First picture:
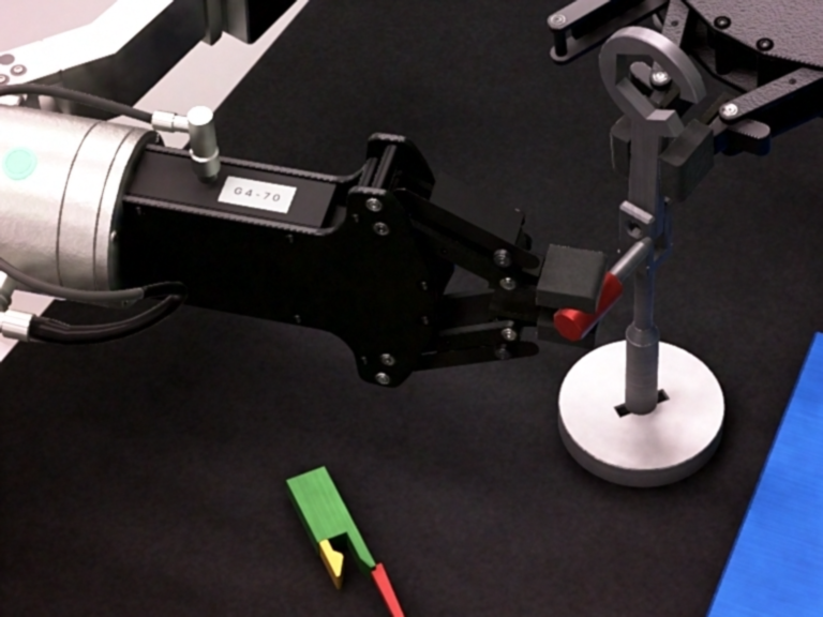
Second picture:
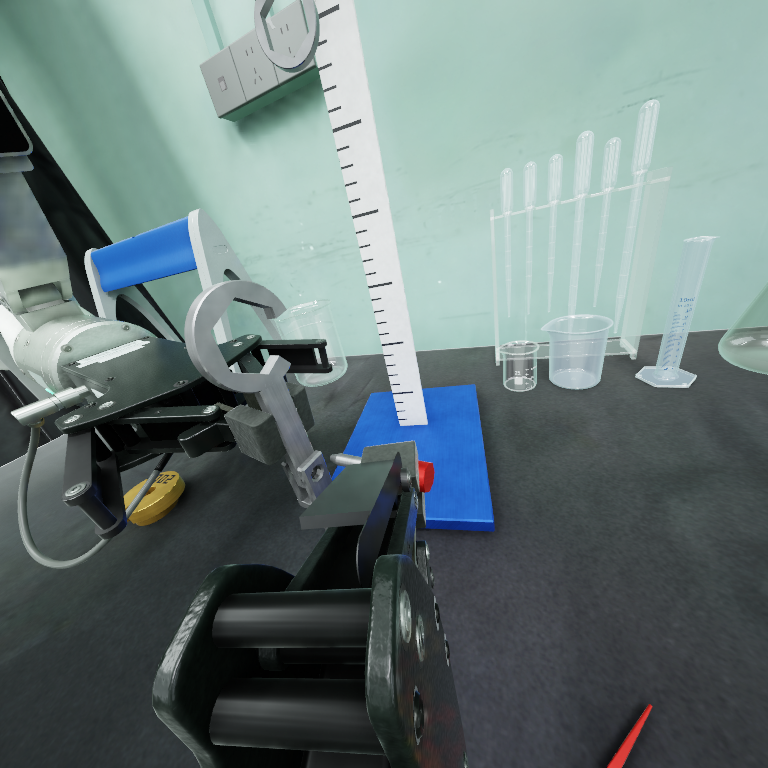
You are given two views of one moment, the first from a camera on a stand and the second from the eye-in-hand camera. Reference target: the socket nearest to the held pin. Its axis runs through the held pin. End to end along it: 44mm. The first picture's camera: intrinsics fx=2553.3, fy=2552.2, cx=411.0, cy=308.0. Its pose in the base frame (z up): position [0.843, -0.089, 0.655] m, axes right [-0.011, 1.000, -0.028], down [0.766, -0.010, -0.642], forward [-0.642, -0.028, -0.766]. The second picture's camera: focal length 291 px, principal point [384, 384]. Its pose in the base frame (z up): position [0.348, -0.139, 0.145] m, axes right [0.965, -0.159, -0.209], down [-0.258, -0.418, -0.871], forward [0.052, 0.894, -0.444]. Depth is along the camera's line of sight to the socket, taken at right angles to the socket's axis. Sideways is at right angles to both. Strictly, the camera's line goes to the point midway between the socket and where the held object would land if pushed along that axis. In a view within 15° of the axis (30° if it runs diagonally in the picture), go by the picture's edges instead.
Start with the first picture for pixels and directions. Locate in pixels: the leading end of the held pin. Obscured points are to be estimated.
[649, 240]
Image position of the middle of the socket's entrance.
[633, 228]
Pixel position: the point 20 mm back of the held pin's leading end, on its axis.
[612, 279]
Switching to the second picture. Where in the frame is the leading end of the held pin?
[331, 457]
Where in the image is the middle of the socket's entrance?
[317, 472]
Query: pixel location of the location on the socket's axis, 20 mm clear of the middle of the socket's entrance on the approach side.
[356, 486]
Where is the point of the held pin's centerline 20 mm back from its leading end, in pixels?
[371, 465]
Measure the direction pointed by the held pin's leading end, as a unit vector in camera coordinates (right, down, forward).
[-0.86, -0.03, 0.50]
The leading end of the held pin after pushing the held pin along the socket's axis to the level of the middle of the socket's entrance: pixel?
[327, 456]
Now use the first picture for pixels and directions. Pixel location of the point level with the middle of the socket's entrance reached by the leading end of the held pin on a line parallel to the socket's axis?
[653, 236]
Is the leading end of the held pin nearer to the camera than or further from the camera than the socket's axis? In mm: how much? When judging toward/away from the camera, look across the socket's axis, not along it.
nearer, 5.2 mm
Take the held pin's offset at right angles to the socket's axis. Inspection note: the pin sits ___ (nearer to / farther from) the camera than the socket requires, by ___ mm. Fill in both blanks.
Nearer to, 5.2 mm
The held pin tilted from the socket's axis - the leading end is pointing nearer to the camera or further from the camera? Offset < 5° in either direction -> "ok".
ok
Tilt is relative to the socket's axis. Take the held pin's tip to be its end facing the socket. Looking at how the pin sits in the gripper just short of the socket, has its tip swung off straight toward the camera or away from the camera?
Its tip has swung 4° away from the camera.
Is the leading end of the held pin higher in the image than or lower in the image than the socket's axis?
lower
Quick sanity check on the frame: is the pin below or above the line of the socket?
Below
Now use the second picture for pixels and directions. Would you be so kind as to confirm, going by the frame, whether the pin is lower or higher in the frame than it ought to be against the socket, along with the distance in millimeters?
Higher, 7.3 mm
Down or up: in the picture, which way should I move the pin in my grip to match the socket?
down
